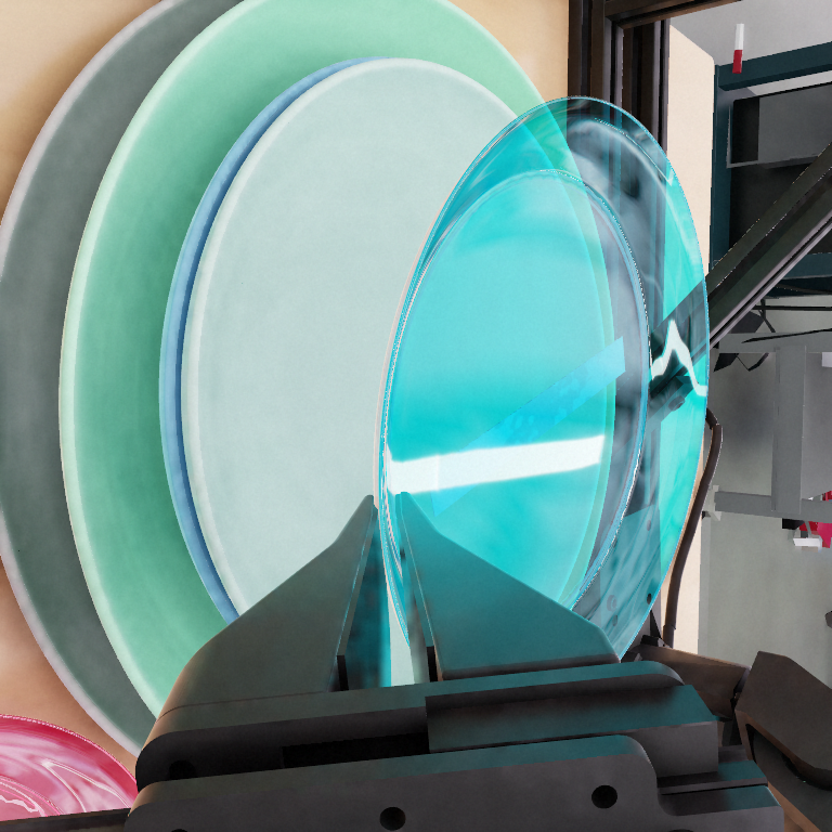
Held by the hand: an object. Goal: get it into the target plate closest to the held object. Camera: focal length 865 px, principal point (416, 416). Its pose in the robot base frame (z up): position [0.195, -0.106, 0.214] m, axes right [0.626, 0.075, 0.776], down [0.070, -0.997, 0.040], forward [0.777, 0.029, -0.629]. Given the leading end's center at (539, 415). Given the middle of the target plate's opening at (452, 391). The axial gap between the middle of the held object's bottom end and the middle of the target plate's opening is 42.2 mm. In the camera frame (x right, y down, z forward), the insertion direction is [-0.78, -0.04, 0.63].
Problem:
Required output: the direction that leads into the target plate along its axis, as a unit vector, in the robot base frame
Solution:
[0.00, 0.00, -1.00]
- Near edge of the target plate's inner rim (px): (197, 378)
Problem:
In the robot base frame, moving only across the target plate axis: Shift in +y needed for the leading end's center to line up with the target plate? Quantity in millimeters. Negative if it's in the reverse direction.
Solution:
7.0
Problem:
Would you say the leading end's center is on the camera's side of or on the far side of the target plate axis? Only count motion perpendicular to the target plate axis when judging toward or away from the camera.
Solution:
Camera's side
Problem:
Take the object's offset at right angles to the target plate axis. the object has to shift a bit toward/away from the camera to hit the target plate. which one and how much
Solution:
away, 17.9 mm
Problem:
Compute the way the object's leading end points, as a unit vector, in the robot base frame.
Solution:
[0.00, 0.08, -1.00]
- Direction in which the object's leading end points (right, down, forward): [-0.77, -0.12, 0.63]
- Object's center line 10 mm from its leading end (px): (572, 420)
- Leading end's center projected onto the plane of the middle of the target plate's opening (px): (416, 410)
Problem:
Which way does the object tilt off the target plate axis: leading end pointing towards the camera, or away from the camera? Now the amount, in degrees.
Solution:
0 degrees
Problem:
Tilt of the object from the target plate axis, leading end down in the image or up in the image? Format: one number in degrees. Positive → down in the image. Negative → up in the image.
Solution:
-5
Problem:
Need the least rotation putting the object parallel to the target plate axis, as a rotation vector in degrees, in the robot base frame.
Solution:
[-5, 0, 0]
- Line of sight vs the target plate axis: 53 degrees
